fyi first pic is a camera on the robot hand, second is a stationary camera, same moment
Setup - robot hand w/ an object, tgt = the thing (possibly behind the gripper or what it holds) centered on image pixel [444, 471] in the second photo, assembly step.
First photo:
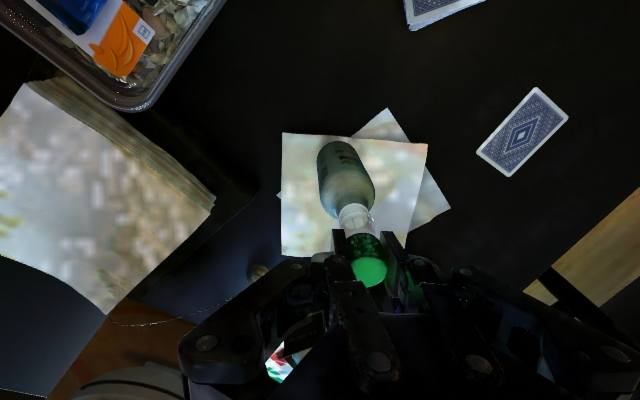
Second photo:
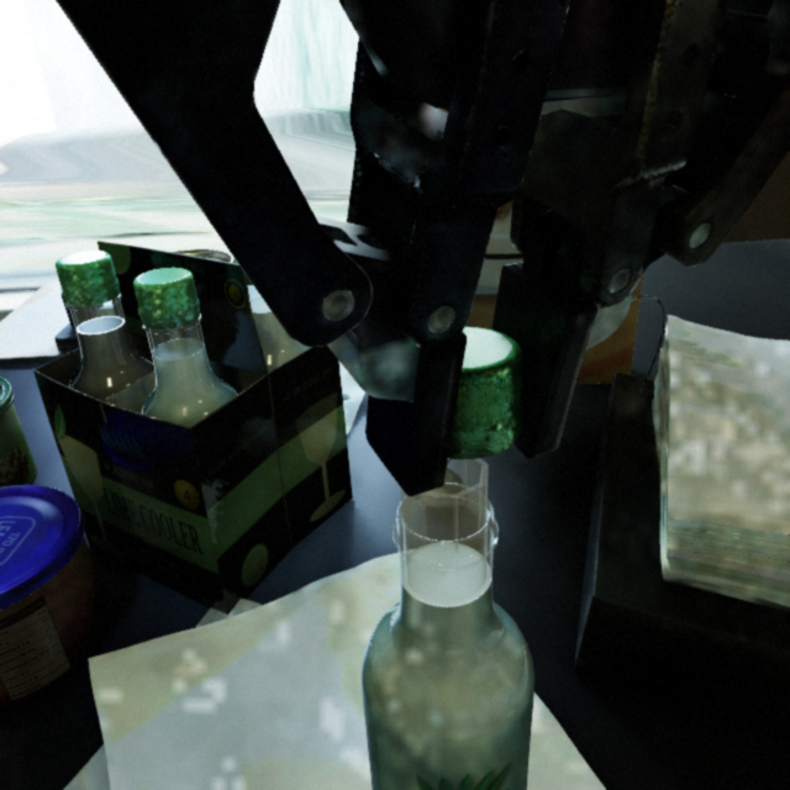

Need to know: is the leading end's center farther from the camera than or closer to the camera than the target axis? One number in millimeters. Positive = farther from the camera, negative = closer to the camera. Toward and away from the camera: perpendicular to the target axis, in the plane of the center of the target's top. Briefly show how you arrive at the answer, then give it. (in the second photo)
The second photo: leading end at (462, 429), target at (444, 471)
The first photo: leading end at (360, 249), target at (361, 241)
Let g be the gap along the axis, d the offset away from the second photo's camera, and s the offset to the right in the second photo
s ≈ 4.2 mm
In the second photo it looks 9.1 mm out along the axis: 0.81 g + 0.58 d - 0.01 s = 9.1
In the first photo it looks -1.9 mm across the axis (right is positive): -0.79 d - 0.62 s = -1.9
Solving: g = 11.9 mm, d = -0.9 mm
=> -0.9
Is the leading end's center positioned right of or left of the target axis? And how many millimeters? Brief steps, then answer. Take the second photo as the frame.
Leading end at (462, 429), target at (444, 471)
Gap along the axis ≈ 11.9 mm
Pushed straight on, it lands at (462, 473)
Its miss has a component of 18.3 px right
Scale that way ≈ 4.38 px/mm
Offset = 18.3 / 4.38 = 4.2 mm
=> 4.2 mm right
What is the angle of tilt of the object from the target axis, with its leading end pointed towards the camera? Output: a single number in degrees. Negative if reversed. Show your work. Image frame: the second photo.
If it were straight, the object would be seen about 58° from end-on
It's seen about 59° from end-on
Its tail end leans 59 - 58 = 1° farther from the camera, so its leading end points closer to the camera
=> 1
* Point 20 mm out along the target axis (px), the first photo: (367, 261)
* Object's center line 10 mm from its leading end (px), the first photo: (363, 260)
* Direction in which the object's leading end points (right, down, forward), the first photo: [-0.03, -0.48, 0.88]
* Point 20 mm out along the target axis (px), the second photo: (443, 395)
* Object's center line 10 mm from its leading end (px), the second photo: (462, 388)
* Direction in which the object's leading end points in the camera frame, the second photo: [0.05, 0.89, 0.46]
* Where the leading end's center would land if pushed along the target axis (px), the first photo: (357, 237)
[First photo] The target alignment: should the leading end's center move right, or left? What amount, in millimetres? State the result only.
1.9 mm right
